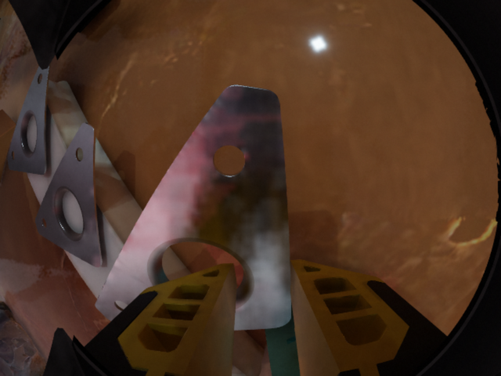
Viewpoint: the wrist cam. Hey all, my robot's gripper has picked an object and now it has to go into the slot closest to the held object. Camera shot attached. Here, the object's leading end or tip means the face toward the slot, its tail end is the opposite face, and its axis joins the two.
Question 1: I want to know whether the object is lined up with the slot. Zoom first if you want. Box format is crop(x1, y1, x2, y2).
crop(40, 66, 350, 376)
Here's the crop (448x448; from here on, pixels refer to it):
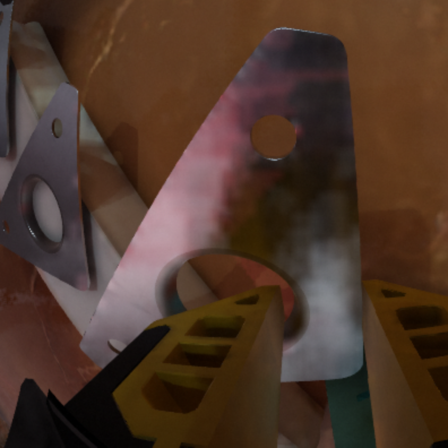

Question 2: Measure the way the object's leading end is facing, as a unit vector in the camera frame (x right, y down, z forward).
[0.79, 0.57, 0.24]

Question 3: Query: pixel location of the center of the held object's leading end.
(355, 371)

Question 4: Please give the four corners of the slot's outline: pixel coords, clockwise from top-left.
(356, 395), (421, 362), (424, 369), (357, 402)

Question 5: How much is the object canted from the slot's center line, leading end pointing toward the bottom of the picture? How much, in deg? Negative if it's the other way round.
1

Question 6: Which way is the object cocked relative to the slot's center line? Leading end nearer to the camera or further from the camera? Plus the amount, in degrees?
nearer, 12°

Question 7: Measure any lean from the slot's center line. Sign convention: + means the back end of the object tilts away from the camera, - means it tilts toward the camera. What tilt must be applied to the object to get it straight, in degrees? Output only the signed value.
-12

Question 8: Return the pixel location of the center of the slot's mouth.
(388, 383)

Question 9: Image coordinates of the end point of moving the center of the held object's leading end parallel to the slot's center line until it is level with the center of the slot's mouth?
(382, 381)

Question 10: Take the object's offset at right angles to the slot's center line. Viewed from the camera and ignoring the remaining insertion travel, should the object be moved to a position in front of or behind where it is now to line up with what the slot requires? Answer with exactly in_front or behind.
in_front

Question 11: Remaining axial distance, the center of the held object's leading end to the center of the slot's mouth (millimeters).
17 mm

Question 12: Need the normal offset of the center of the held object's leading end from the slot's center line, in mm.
3 mm
